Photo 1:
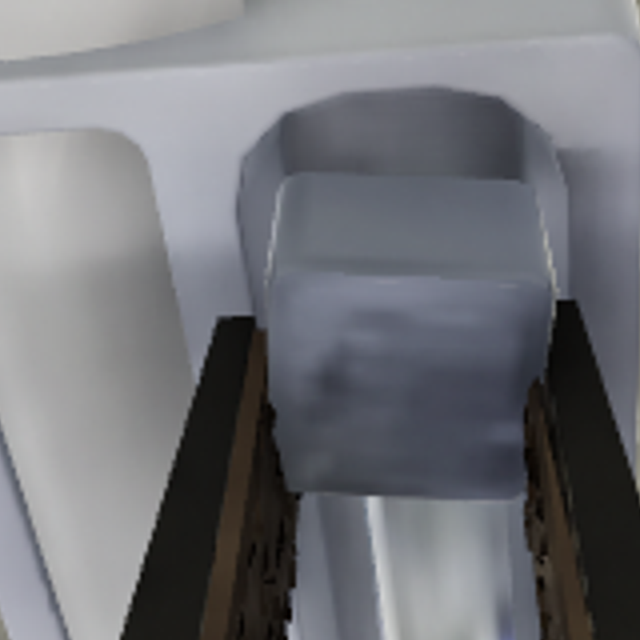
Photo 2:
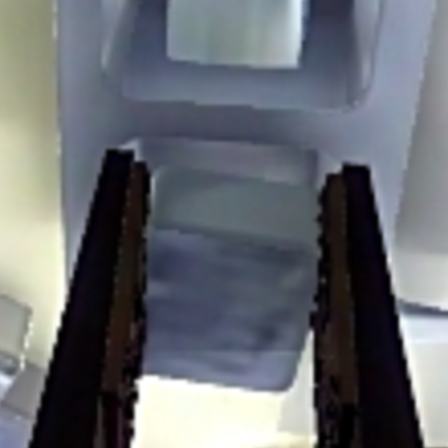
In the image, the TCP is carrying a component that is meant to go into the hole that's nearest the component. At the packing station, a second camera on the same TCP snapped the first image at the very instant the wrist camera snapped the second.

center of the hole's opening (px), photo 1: [405, 257]
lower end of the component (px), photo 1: [401, 282]
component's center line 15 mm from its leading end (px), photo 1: [403, 381]
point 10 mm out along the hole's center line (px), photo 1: [407, 312]
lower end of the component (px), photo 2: [226, 246]
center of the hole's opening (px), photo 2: [224, 228]
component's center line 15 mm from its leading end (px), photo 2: [223, 308]
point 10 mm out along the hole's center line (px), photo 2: [221, 270]
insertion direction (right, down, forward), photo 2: [-0.04, -0.52, 0.85]
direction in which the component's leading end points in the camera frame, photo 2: [-0.05, -0.47, 0.88]
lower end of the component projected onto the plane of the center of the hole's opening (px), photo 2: [227, 227]
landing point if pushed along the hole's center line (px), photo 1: [401, 259]

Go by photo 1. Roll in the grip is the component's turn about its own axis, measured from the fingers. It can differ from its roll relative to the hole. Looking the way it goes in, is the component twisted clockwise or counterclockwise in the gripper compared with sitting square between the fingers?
It's twisted clockwise in the gripper.

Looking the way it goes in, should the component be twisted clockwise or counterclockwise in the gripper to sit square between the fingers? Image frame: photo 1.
It should be twisted counterclockwise in the gripper.

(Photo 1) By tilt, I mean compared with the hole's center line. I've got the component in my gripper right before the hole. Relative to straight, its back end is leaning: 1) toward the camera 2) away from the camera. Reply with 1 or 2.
2
